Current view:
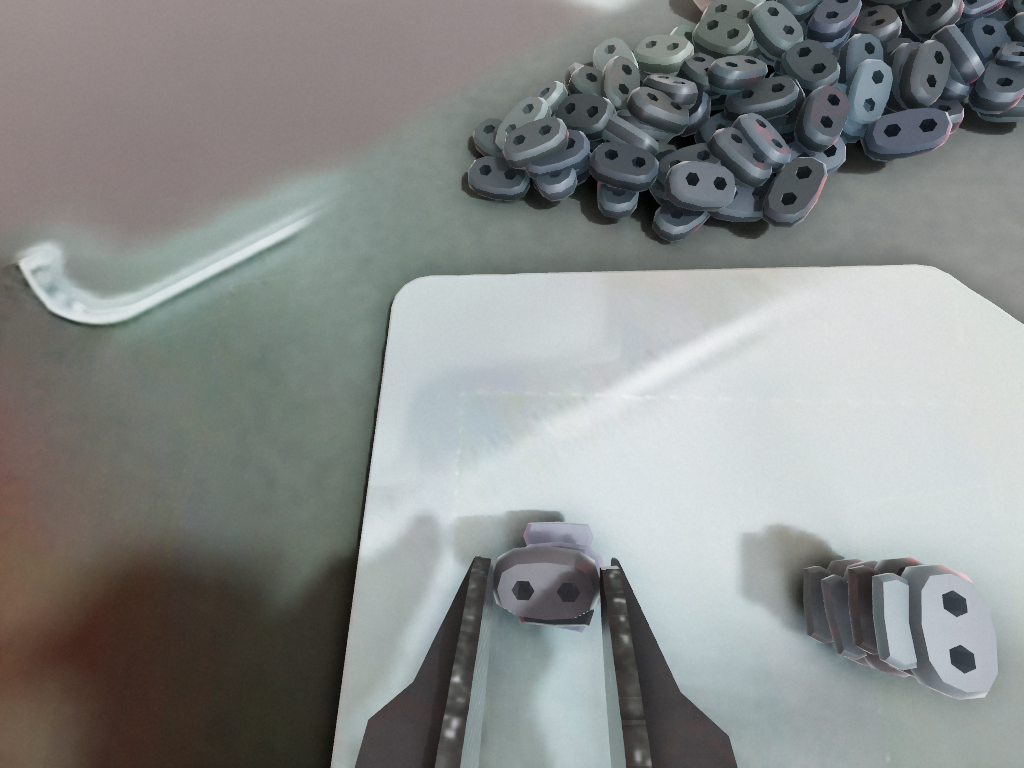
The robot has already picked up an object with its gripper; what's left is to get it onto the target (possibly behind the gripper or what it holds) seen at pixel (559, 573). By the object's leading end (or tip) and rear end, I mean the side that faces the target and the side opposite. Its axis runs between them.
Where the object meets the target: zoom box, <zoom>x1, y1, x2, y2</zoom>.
<zoom>460, 460, 660, 660</zoom>
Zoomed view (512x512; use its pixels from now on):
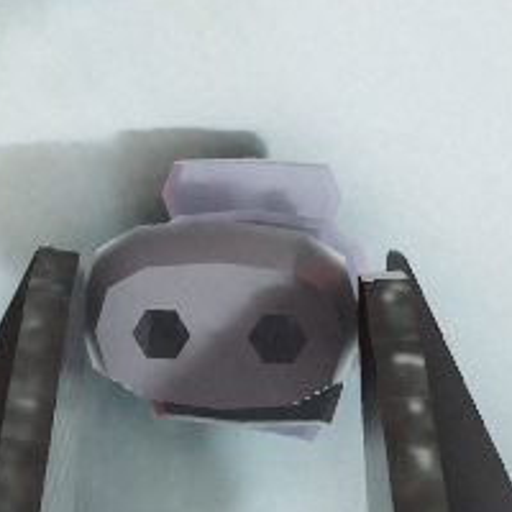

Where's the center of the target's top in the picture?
(254, 291)

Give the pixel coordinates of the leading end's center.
(219, 289)

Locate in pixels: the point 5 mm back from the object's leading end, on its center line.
(219, 321)

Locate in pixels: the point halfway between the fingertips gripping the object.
(219, 255)

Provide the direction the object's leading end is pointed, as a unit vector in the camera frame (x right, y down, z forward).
[0.08, -0.11, 0.99]

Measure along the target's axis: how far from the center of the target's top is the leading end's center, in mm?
Can't tell exactly from nearly end-on: about 0 to 13 mm. A look from the side would help.

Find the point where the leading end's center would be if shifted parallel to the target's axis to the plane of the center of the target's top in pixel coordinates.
(220, 287)

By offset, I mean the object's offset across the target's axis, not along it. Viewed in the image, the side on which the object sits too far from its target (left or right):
Left

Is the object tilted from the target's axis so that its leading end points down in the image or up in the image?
up

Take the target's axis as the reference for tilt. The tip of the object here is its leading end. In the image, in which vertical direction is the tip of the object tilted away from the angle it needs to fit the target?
Up

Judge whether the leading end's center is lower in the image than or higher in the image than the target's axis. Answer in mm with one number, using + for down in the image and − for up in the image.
-0.3
